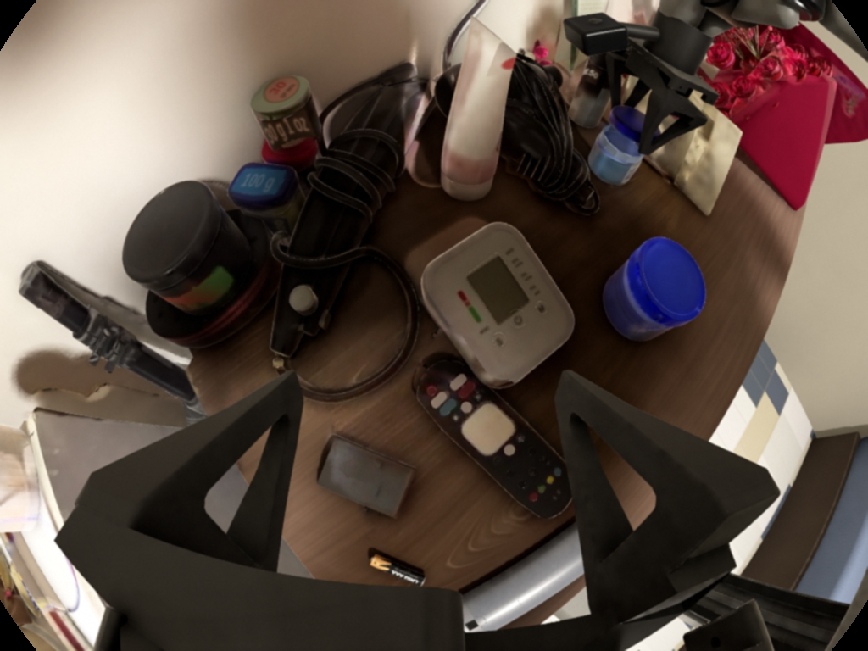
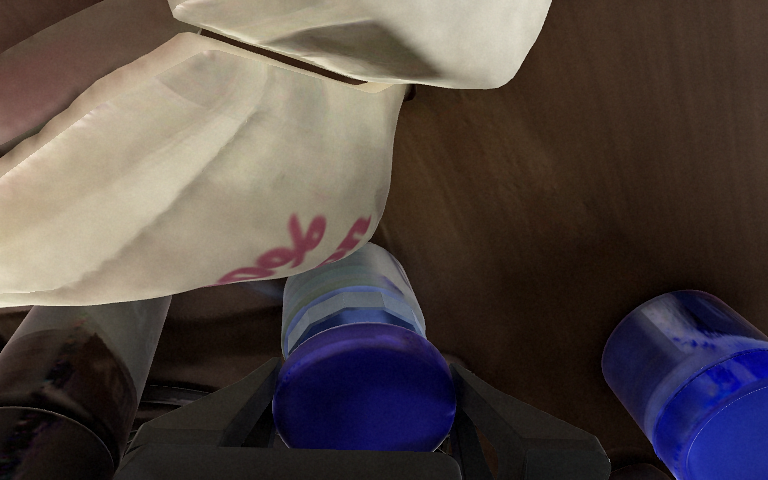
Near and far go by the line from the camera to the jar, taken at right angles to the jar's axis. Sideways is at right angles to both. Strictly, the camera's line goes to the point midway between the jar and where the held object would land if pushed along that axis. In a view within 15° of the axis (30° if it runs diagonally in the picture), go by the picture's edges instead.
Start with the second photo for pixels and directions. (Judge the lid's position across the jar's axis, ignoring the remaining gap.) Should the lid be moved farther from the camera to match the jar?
Yes
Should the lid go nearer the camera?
No
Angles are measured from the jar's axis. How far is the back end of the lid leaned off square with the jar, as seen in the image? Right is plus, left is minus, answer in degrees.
-6.4°
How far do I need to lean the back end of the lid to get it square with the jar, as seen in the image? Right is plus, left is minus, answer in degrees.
6.4°
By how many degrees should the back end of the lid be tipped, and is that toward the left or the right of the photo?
6.4°, toward the right.
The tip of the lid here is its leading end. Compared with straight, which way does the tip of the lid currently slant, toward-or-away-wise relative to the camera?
Away from the camera
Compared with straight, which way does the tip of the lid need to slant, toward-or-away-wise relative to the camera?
Toward the camera
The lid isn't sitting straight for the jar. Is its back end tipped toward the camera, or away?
Toward
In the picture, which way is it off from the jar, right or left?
right
